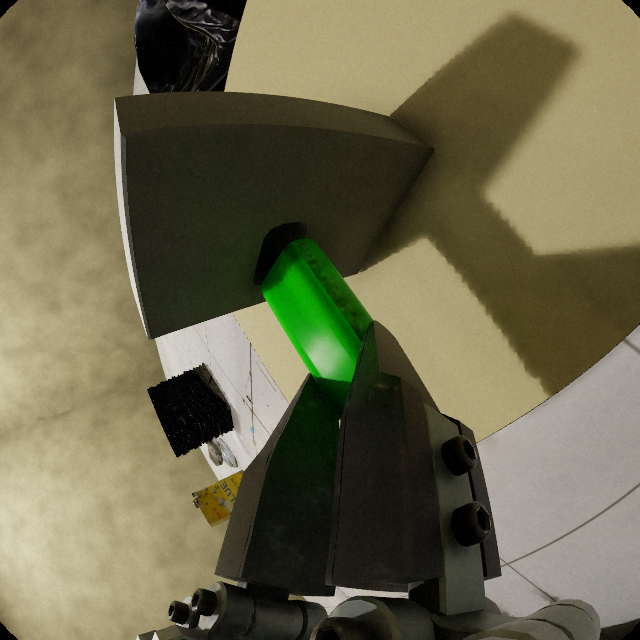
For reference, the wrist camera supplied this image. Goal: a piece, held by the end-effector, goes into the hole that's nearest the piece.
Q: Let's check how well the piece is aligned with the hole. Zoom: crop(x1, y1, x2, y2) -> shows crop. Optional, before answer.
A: crop(170, 180, 410, 420)
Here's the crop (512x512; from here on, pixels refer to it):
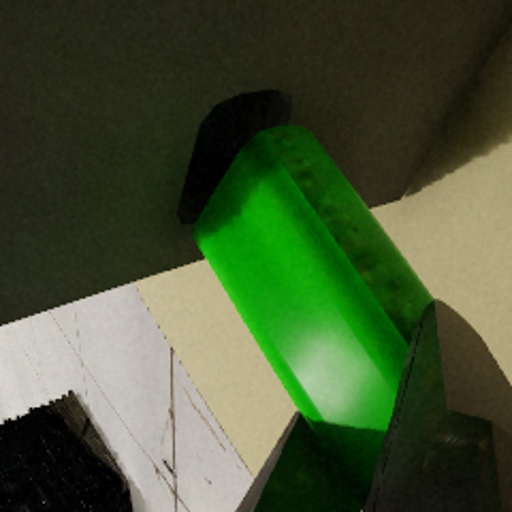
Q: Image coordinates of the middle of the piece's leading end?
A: [249, 184]
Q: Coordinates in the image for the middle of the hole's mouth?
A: [233, 161]
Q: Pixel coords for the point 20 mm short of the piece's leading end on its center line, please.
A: [326, 298]
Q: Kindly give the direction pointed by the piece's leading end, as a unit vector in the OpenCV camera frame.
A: [-0.54, -0.80, 0.28]
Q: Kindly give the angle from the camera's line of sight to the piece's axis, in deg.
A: 61.9
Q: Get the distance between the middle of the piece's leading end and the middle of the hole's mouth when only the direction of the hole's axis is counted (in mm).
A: 3.3
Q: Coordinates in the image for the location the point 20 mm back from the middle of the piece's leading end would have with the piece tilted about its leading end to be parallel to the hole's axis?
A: [326, 295]
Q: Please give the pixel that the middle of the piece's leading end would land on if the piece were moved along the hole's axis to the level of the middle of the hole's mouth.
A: [237, 168]
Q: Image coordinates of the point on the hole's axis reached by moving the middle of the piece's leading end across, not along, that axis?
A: [244, 178]
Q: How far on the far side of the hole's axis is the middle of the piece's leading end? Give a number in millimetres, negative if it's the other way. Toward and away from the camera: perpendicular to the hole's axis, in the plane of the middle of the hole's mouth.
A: 2.2
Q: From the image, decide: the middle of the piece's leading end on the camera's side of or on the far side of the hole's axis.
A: far side
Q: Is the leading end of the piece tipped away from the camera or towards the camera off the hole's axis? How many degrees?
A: 3.0° towards
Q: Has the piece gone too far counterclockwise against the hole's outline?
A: No
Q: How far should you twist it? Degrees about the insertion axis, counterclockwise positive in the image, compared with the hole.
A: +12.6
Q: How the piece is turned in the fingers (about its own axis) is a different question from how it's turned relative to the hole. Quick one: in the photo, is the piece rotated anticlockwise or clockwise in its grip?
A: It's rotated anticlockwise in its grip.
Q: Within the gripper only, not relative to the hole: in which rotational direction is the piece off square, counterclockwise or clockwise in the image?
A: Counterclockwise
